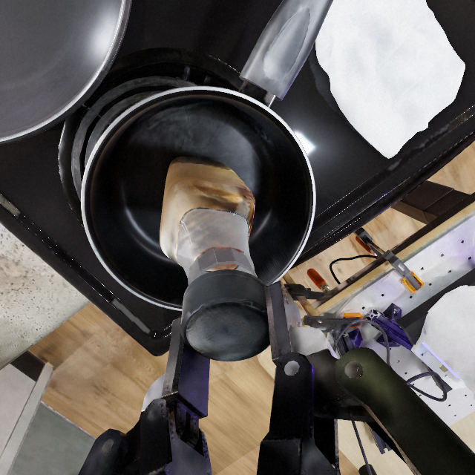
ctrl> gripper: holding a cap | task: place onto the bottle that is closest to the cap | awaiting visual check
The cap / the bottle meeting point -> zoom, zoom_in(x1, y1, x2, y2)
zoom_in(140, 230, 280, 370)
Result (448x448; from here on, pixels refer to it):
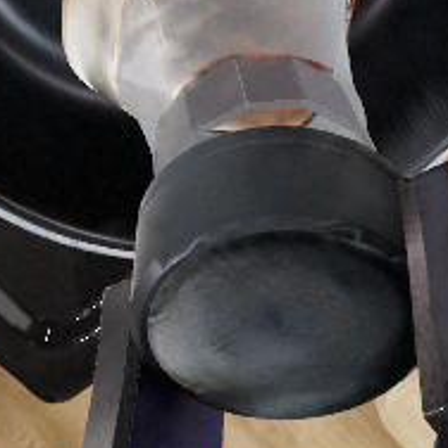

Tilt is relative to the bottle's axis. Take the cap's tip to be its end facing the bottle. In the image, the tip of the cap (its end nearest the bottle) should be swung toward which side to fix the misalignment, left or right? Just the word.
left

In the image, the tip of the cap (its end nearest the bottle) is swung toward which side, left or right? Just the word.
right

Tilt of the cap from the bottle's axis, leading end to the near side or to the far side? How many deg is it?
10° to the near side

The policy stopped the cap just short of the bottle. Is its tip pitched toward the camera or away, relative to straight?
Its tip is pitched toward the camera.

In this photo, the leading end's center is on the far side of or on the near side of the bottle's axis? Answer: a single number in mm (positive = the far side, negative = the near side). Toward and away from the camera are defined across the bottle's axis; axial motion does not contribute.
0.1

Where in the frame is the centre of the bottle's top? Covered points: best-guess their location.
(273, 203)

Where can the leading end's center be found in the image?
(280, 226)

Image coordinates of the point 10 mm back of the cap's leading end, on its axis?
(282, 278)

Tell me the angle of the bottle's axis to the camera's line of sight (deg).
32

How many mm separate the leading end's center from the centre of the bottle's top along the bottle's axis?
6.2 mm

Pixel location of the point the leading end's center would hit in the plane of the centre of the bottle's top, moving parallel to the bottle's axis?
(274, 204)

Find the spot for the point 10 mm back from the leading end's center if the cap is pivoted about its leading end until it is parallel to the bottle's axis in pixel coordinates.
(291, 266)

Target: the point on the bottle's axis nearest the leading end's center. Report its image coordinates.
(279, 226)

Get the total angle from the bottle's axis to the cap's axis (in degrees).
14
